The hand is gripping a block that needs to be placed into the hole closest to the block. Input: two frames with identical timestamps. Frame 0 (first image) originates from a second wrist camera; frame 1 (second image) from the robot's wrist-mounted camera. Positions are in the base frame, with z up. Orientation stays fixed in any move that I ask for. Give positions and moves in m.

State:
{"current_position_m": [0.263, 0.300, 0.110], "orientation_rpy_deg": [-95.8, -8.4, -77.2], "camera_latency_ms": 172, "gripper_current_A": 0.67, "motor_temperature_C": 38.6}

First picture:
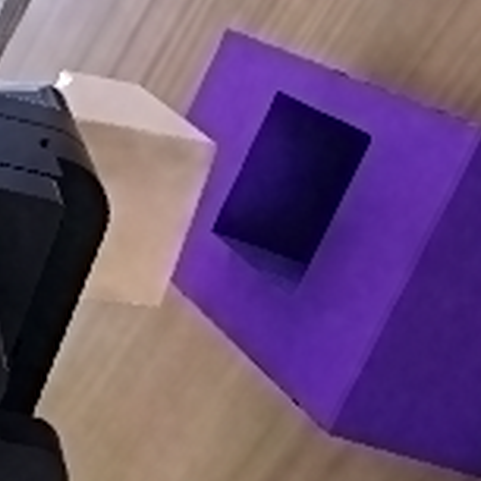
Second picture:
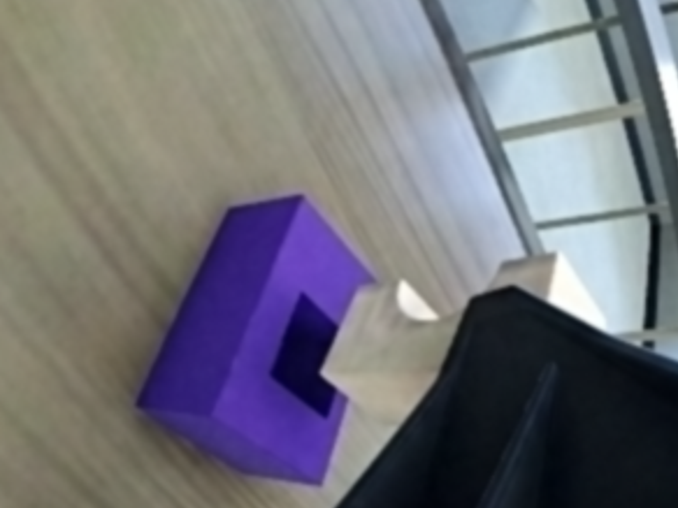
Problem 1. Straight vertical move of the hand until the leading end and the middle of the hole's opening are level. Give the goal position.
[0.263, 0.300, 0.083]
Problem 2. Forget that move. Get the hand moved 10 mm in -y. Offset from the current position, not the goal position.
[0.000, -0.010, 0.000]
